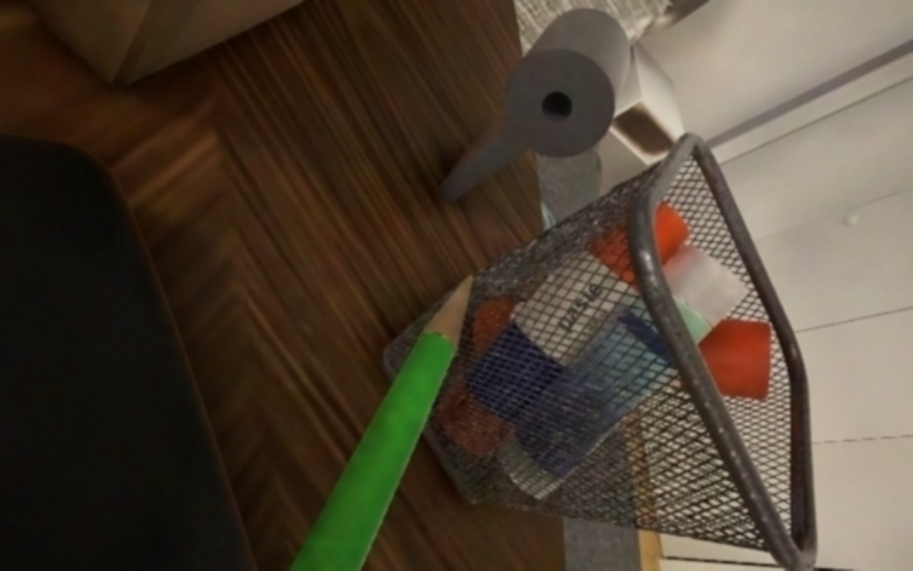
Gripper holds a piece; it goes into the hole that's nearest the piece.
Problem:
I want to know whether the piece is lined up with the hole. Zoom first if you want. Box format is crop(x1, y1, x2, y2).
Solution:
crop(280, 90, 630, 440)
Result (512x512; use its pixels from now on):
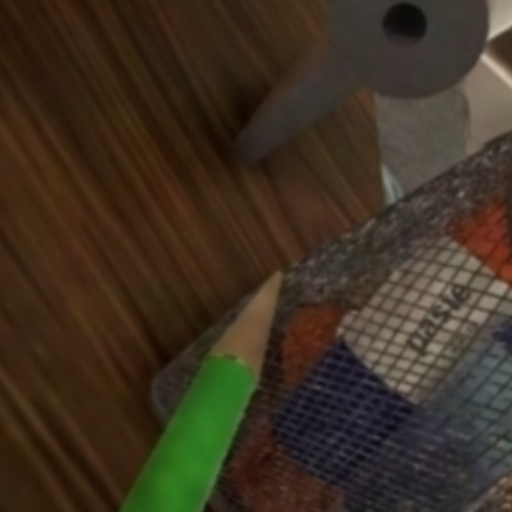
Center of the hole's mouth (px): x=404, y=25
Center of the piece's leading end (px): x=279, y=273
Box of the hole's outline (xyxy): [382, 2, 426, 46]
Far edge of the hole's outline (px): x=394, y=44
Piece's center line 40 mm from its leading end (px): x=188, y=456
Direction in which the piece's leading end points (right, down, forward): [0.32, -0.61, 0.73]
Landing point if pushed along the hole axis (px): x=397, y=42
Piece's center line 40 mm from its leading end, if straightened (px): x=181, y=464

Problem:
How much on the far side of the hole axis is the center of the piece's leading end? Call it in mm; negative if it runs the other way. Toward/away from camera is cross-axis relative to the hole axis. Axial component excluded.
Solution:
4.8

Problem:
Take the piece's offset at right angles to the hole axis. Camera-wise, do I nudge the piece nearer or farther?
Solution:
nearer

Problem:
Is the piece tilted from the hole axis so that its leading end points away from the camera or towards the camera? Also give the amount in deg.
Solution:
Away, 3.8°

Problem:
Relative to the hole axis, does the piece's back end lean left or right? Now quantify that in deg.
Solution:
Right, 0.6°

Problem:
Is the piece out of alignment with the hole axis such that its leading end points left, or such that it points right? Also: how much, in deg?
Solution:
Left, 0.6°
